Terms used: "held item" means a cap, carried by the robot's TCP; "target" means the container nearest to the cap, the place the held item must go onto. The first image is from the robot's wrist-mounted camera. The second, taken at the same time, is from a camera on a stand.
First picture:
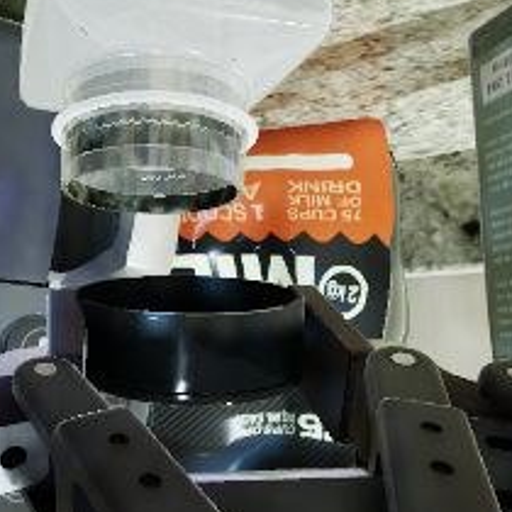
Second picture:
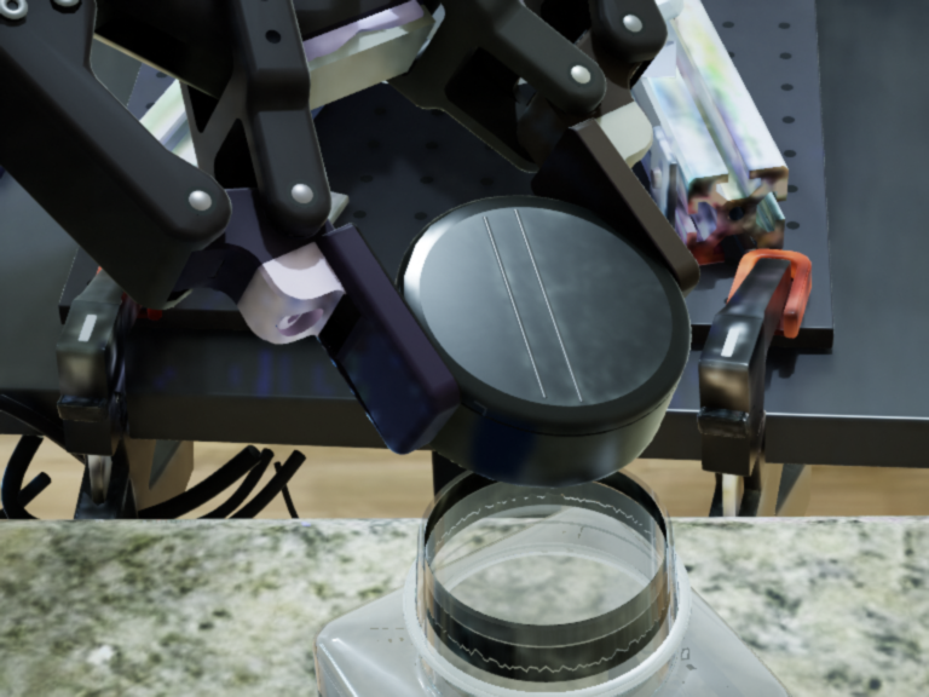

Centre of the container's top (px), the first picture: (151,193)
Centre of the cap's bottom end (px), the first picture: (186,291)
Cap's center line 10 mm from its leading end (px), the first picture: (185,332)
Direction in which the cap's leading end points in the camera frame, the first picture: [-0.01, -1.00, -0.09]
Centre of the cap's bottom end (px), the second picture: (522,370)
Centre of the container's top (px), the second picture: (545,536)
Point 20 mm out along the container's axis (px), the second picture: (543,458)
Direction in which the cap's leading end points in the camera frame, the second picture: [-0.20, 0.63, 0.75]
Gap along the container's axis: 28.0 mm
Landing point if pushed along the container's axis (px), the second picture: (526,481)
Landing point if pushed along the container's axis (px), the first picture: (188,180)

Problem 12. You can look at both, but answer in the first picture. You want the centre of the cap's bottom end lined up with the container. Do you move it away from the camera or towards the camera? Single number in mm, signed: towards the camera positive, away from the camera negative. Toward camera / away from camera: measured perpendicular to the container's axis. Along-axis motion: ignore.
-12.6

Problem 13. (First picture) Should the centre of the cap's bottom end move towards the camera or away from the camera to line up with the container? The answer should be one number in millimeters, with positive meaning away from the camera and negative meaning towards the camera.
12.6

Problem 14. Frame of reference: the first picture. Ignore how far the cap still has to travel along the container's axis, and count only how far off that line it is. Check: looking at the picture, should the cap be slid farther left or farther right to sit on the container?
Farther left

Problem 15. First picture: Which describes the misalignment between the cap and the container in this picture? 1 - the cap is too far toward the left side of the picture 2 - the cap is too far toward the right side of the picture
2

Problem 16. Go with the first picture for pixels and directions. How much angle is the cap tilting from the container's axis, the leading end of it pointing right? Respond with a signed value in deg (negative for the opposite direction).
-1

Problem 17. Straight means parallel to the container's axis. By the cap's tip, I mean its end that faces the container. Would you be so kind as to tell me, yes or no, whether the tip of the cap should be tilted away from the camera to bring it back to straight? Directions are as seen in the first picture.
Yes

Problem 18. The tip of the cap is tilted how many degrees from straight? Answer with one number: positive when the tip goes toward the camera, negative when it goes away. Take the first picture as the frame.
+17°
